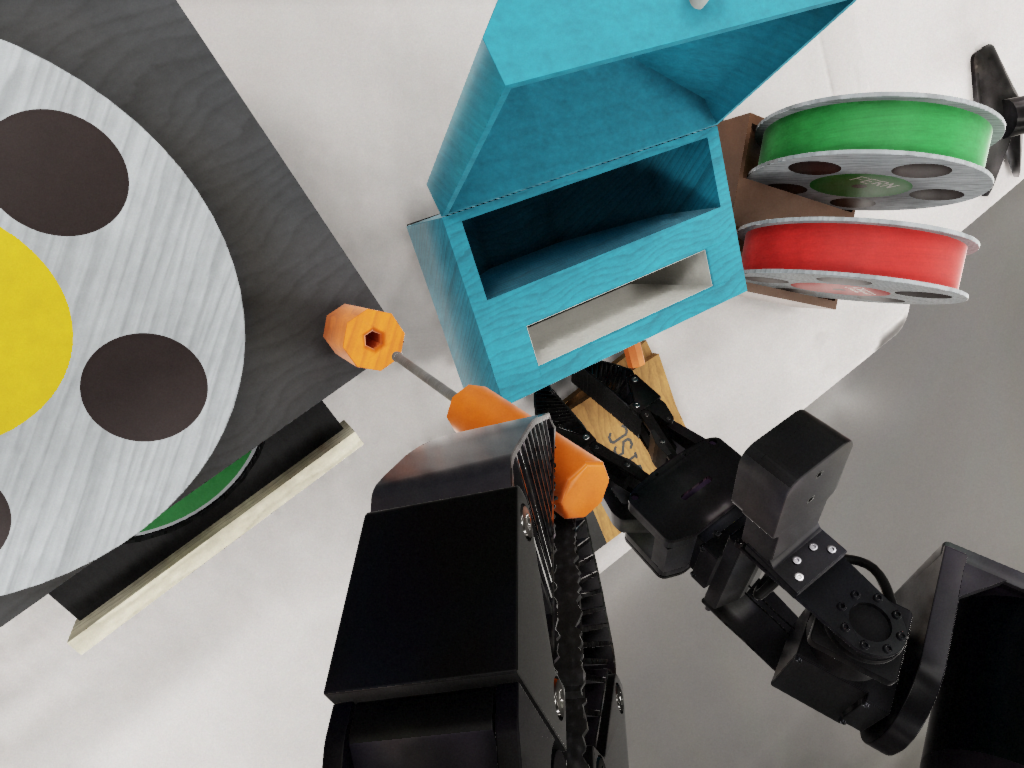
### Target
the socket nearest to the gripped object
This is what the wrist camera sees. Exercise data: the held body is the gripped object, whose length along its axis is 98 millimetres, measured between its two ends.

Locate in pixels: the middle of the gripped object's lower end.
[394, 355]
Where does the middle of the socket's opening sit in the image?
[374, 340]
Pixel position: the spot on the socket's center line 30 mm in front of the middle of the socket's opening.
[396, 348]
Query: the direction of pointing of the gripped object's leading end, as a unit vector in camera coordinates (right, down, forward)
[-0.57, -0.34, 0.74]
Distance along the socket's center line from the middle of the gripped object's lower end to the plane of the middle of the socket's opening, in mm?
Unclear from nearly end-on: roughly 14 to 38 mm. A look from the side would help.
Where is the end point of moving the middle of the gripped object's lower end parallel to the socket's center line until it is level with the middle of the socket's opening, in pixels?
[378, 347]
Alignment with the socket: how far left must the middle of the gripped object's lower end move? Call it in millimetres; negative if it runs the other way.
1.2
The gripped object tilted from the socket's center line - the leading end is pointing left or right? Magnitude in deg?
9.7° left
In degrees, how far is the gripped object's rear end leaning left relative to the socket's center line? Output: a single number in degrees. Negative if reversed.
-9.7
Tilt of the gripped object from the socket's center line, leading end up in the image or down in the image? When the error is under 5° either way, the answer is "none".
Up
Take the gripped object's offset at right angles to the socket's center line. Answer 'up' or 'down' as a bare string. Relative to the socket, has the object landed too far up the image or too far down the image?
down
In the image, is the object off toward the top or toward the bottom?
Bottom
